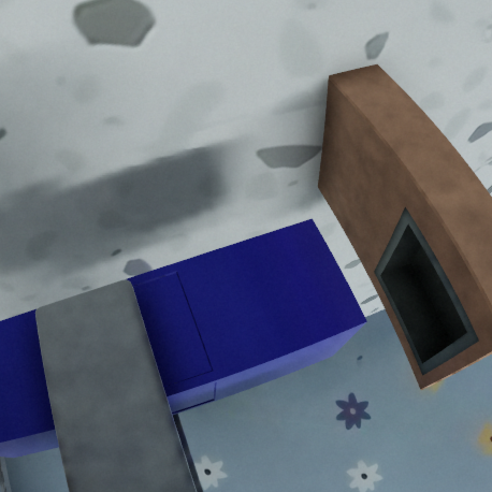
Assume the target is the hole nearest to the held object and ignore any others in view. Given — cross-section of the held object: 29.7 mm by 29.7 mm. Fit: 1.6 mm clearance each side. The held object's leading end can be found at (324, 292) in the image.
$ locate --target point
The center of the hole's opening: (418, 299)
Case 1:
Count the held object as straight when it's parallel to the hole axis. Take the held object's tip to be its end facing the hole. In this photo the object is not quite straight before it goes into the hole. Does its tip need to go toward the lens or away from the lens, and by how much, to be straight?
Toward the lens, 7°
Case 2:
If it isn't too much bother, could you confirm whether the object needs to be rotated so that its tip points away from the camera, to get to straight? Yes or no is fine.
No
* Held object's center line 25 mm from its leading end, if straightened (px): (240, 324)
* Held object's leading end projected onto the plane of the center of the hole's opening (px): (406, 259)
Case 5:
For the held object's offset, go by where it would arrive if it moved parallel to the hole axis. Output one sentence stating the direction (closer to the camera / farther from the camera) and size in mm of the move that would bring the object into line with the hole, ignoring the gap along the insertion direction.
Move it 2.4 mm farther from the camera.
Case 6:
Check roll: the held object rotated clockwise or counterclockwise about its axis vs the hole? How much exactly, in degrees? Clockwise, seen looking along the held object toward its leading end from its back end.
Clockwise, 1°
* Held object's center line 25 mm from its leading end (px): (241, 323)
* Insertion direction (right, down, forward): [0.93, -0.34, -0.12]
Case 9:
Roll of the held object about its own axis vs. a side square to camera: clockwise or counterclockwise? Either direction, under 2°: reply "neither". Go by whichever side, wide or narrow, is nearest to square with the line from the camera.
Counterclockwise
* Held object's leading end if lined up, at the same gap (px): (337, 334)
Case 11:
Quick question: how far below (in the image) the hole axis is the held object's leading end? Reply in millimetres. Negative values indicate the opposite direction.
-12.2
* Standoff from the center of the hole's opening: 27.9 mm
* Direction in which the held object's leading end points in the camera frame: [0.95, -0.31, 0.00]
